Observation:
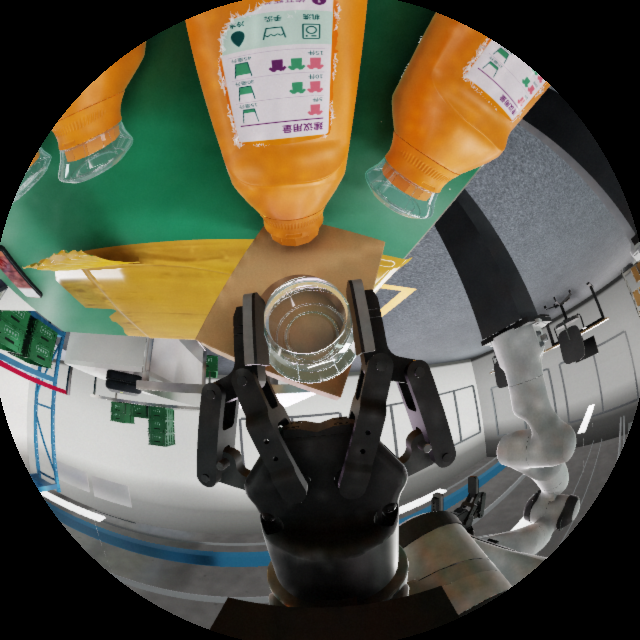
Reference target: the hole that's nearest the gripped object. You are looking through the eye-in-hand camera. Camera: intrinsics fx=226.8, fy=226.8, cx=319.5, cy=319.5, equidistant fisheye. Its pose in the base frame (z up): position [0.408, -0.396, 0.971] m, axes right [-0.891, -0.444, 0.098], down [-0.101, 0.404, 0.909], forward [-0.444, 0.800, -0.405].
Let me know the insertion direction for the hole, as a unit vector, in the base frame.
[-0.44, 0.90, 0.00]

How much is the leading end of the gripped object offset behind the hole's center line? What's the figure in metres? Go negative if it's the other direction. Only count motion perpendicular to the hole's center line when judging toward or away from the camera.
-0.0212

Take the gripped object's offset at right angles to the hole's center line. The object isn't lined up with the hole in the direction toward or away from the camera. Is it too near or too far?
Too near

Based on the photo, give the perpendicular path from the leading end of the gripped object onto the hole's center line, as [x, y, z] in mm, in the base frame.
[6.4, 3.1, -21.0]

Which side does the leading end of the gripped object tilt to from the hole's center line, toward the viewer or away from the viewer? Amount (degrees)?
away, 1°

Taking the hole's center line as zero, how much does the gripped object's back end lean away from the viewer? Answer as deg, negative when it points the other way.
-1

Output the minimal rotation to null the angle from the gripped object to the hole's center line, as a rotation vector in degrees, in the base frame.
[1, 0, -4]

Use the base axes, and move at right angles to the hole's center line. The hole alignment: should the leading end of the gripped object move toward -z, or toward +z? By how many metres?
-z, 0.0210 m

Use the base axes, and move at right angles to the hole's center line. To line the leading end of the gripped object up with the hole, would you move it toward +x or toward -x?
+x

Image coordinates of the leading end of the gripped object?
[311, 336]

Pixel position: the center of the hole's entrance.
[299, 311]

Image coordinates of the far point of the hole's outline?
[295, 274]

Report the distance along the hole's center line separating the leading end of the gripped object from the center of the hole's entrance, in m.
0.0040 m

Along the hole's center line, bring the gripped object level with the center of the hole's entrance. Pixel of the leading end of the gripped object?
[311, 338]
